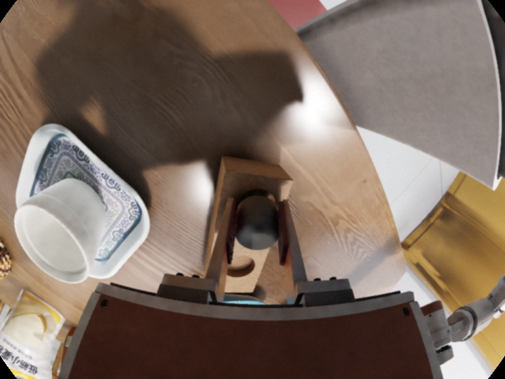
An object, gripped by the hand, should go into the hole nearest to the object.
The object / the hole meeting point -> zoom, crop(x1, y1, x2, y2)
crop(190, 170, 290, 270)
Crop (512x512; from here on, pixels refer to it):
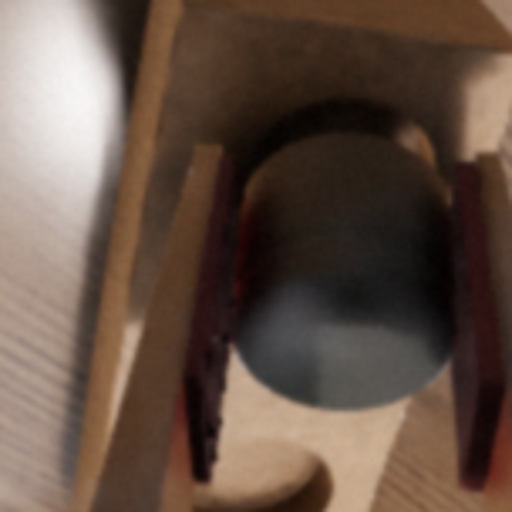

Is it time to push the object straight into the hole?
Not yet. Tilt the object's back end 16° right and 5° closer to the camera, pivoting on its leading end. Then guide it straight in.

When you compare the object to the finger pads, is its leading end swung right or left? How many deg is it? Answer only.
0°
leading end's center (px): (346, 213)
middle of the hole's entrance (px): (337, 189)
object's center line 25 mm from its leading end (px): (343, 339)
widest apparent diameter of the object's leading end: 206 px
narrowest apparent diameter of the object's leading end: 151 px
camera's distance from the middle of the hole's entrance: 16.7 cm
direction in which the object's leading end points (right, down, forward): [0.03, -0.60, 0.80]
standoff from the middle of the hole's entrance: 7.2 mm
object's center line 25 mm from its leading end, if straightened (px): (387, 313)
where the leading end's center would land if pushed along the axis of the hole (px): (336, 188)
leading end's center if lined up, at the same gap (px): (347, 214)
